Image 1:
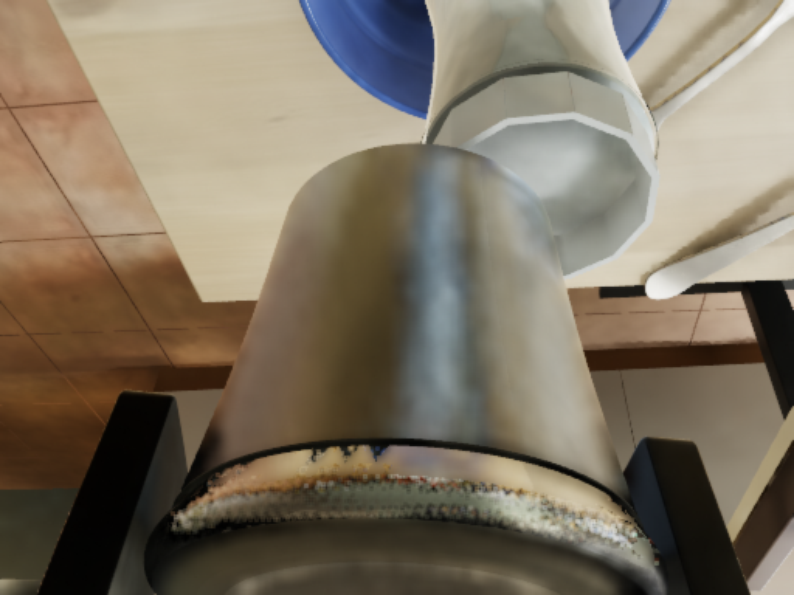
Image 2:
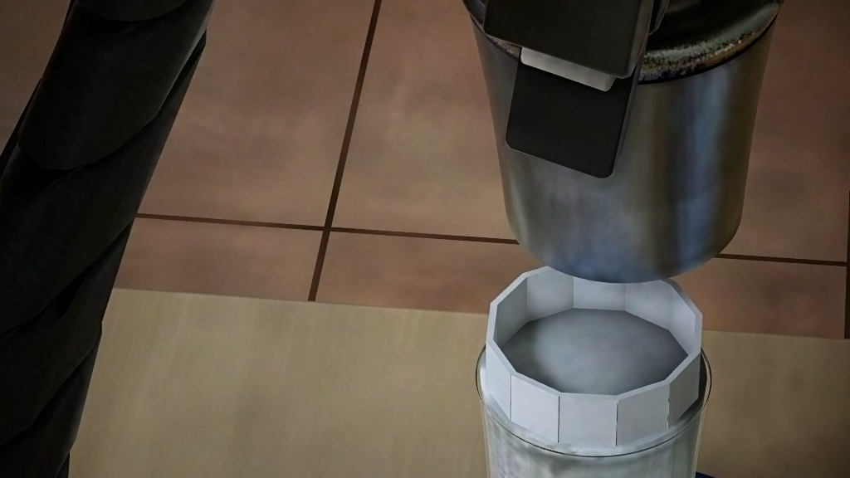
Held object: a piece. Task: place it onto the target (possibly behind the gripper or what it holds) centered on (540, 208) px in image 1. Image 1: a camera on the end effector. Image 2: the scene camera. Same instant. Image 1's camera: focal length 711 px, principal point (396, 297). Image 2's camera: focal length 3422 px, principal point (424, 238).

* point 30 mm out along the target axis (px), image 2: (598, 210)
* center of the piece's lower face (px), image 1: (416, 247)

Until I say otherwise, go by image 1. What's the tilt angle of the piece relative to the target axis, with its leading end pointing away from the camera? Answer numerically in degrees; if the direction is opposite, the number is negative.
-2

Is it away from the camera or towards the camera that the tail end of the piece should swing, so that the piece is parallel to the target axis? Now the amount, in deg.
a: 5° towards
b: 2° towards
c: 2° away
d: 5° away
b

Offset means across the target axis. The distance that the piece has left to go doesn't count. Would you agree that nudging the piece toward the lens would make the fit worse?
Yes

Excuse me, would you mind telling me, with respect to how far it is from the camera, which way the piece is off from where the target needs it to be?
Too near the camera
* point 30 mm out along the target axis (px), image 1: (554, 332)
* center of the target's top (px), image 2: (594, 327)
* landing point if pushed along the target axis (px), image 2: (622, 255)
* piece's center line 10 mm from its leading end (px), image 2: (623, 169)

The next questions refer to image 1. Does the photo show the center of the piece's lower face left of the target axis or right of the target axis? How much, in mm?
23 mm left
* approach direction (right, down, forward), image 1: [0.05, -0.76, 0.64]
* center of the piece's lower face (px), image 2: (623, 208)
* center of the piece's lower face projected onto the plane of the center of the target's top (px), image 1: (419, 200)
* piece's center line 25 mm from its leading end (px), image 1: (412, 364)

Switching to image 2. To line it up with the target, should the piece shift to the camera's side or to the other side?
the camera's side

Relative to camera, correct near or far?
Near
